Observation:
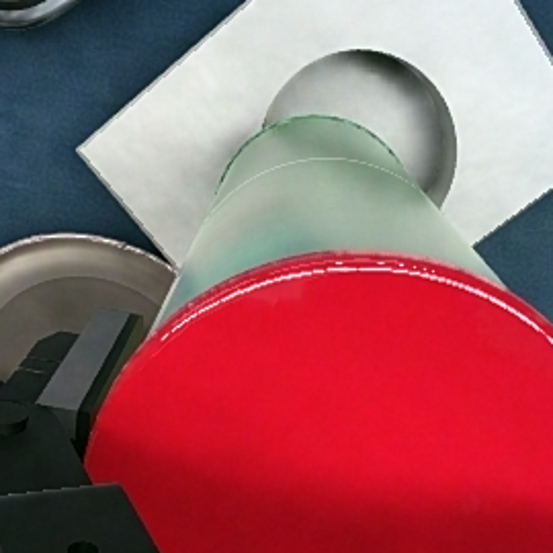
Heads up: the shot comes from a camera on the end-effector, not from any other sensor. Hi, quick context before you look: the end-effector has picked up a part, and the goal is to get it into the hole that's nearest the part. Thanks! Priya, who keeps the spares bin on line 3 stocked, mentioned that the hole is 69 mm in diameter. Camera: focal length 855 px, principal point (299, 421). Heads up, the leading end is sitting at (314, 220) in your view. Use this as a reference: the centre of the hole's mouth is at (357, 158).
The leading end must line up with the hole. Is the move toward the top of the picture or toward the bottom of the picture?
up

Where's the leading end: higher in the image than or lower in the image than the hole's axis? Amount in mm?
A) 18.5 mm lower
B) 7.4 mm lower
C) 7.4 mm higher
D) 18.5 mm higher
A
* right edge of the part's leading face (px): (414, 220)

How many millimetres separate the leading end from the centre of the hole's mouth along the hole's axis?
Can't tell exactly from nearly end-on: about 0 to 30 mm. A look from the side would help.
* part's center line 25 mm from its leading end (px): (316, 236)

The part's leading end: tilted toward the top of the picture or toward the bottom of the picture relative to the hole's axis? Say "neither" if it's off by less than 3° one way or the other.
neither
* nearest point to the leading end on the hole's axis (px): (360, 164)
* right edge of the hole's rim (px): (457, 158)
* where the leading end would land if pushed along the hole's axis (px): (313, 212)
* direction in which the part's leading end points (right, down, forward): [-0.01, -0.41, 0.91]
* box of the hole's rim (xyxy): [258, 49, 457, 256]
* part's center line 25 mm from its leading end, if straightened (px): (316, 236)

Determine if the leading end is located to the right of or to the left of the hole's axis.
left
